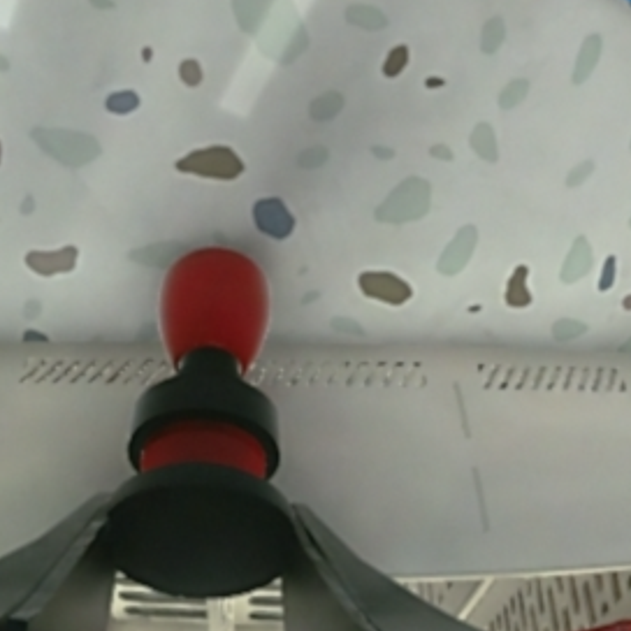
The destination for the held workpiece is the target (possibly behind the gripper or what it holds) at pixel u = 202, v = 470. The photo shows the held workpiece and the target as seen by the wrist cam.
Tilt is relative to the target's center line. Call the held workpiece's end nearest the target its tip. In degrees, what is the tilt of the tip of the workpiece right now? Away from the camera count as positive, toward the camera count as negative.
+7°
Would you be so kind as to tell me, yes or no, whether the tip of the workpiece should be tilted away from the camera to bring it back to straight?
No
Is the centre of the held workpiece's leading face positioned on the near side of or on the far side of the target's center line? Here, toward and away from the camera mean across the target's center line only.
Near side
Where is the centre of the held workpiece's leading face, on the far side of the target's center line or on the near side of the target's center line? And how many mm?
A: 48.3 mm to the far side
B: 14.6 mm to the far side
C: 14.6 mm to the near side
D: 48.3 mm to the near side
C
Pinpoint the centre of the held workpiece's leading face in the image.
(200, 525)
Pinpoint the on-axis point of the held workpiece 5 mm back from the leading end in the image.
(198, 544)
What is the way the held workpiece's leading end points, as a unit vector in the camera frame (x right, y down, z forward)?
[0.04, -0.67, 0.75]
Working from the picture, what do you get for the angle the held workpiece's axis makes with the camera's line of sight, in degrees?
53°
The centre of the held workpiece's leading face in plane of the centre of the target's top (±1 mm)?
No
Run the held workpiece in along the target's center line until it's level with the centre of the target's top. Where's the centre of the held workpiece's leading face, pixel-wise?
(206, 434)
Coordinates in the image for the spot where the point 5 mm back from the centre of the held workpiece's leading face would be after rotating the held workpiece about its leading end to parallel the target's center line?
(198, 545)
